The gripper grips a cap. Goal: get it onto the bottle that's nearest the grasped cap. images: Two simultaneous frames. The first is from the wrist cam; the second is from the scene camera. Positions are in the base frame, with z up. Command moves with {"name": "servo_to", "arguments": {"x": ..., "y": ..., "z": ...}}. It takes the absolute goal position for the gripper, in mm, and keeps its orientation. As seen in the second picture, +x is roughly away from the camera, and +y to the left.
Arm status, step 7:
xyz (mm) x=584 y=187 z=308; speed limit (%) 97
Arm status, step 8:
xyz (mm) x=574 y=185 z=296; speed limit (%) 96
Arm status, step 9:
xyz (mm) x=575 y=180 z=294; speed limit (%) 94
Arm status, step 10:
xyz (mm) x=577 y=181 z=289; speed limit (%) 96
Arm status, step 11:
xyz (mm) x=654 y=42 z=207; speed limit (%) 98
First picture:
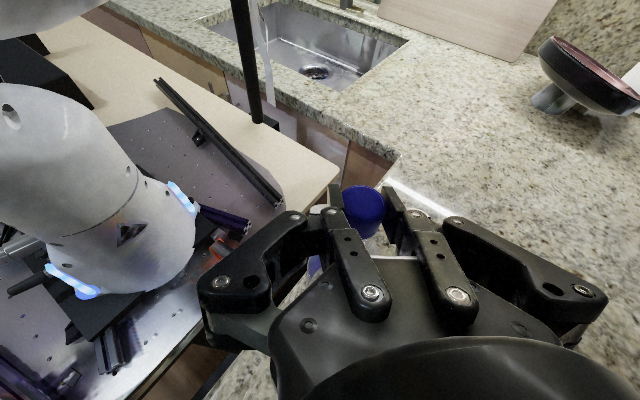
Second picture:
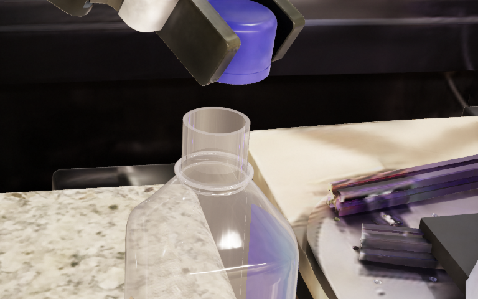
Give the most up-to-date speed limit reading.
98%

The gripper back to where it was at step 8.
{"name": "servo_to", "arguments": {"x": 574, "y": 185, "z": 296}}

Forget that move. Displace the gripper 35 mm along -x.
{"name": "servo_to", "arguments": {"x": 619, "y": 42, "z": 207}}

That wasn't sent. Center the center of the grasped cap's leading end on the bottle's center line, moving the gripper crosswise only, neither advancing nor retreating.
{"name": "servo_to", "arguments": {"x": 653, "y": 46, "z": 207}}
